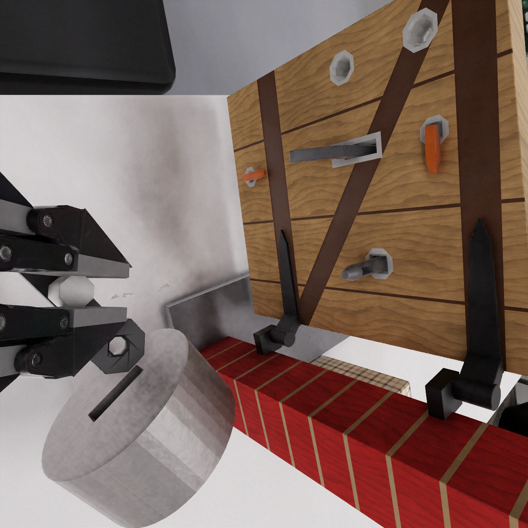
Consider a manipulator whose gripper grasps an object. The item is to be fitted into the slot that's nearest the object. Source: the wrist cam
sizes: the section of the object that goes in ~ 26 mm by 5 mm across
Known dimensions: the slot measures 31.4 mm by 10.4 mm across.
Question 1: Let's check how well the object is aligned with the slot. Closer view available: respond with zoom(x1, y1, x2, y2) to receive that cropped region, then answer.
zoom(40, 250, 250, 460)
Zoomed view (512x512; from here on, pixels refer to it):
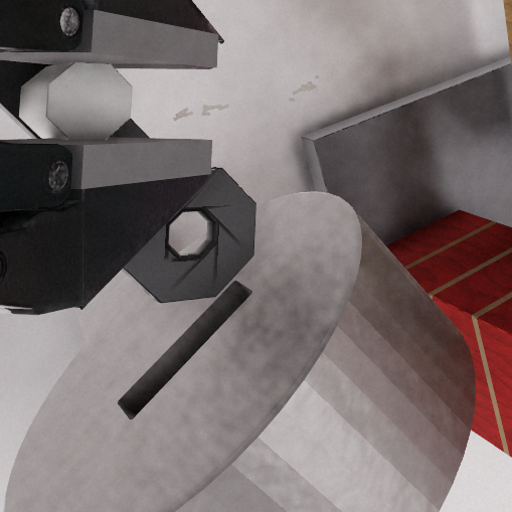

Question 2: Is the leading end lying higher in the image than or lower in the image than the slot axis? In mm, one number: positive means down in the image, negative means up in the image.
-15.3

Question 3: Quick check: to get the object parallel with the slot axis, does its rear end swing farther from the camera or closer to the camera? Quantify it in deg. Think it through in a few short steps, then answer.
Leading end at (231, 274)
50 mm back along its center line: (52, 98)
If it were straight, that would be at (55, 100)
The difference has a component of 3.3 px farther from the camera
At about 1.13 px/mm, that's 3.3 / 1.13 = 2.9 mm
Its rear end leans asin(2.9 / 50) = 3° that way, so its leading end points closer to the camera
Answer: closer, 3°

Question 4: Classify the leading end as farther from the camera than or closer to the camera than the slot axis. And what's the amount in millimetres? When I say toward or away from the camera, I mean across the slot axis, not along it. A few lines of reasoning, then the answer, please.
Leading end at (231, 274), slot at (186, 346)
Gap along the axis ≈ 4.8 mm
Pushed straight in, it lands at (246, 289)
Its miss has a component of 2.6 px closer to the camera
Scale that way ≈ 2.13 px/mm
Offset = 2.6 / 2.13 = 1.2 mm
Answer: closer, 1.2 mm

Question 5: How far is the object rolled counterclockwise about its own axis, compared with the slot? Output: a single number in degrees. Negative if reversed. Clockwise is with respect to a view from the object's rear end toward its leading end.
5

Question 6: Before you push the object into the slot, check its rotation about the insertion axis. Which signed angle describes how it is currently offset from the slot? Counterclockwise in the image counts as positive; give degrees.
+5°

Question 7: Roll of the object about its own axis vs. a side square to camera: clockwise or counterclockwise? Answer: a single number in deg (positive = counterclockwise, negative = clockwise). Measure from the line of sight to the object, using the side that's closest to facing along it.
9
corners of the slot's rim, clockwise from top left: (235, 279), (253, 291), (130, 421), (116, 402)
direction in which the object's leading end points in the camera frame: [0.53, 0.76, 0.38]
